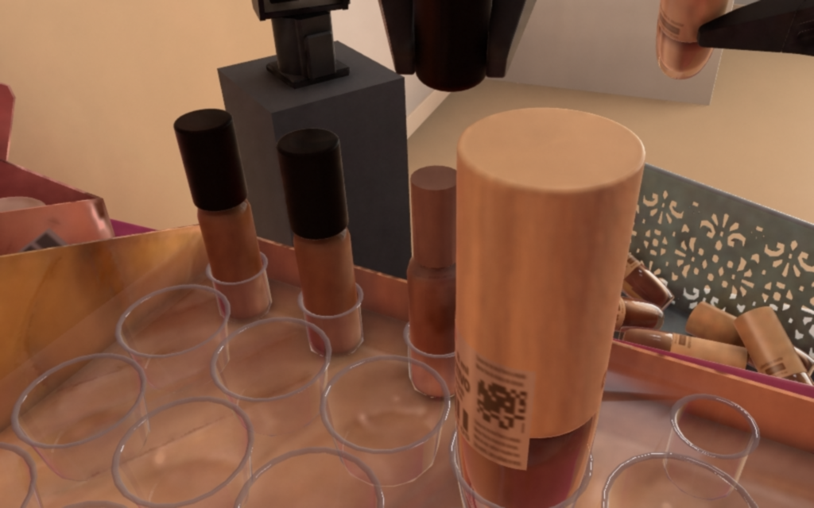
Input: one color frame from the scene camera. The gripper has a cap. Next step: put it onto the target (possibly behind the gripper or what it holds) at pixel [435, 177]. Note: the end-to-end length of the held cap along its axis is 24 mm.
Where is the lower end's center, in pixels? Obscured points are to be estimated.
(451, 71)
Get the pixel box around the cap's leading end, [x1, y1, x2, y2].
[415, 50, 487, 93]
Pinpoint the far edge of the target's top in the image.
(435, 165)
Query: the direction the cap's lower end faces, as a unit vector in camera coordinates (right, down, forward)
[0.03, 0.64, 0.77]
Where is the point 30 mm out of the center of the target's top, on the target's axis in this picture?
(433, 39)
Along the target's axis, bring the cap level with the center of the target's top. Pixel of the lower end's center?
(451, 167)
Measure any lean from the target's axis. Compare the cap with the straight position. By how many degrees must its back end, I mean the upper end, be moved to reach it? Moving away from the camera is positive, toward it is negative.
+14.6°
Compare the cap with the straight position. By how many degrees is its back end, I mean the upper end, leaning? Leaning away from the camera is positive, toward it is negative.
-14.6°
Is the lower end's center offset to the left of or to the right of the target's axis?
Right
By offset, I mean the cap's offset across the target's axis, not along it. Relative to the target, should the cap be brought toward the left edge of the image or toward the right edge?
It should be brought toward the left edge.
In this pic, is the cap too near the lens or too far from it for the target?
Too far
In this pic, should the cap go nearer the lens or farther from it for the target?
Nearer
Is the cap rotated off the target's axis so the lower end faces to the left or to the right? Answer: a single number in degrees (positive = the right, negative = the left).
-1.0
